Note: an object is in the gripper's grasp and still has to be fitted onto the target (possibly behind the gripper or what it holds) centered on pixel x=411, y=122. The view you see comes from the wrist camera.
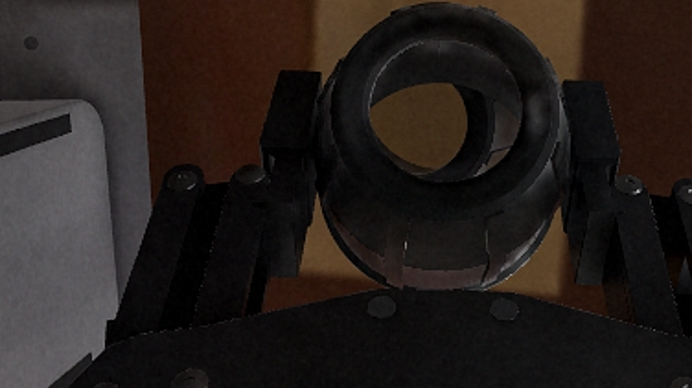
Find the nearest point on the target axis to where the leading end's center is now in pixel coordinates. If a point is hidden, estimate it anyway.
(401, 132)

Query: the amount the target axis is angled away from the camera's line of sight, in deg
13.0

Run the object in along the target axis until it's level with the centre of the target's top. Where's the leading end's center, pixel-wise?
(446, 165)

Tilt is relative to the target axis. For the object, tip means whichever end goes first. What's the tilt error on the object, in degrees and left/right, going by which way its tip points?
7.8° left

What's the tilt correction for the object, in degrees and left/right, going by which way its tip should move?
7.8° right

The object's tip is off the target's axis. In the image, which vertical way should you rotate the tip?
Up

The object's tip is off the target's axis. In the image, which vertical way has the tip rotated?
Down

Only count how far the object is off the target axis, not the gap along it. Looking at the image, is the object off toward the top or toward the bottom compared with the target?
It's off toward the bottom of the image.

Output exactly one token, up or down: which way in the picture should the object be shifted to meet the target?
up

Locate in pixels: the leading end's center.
(439, 178)

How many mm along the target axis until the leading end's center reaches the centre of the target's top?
Can't tell exactly from nearly end-on: roughly 9 to 30 mm. A look from the side would help.

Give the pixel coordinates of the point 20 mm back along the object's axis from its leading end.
(441, 151)
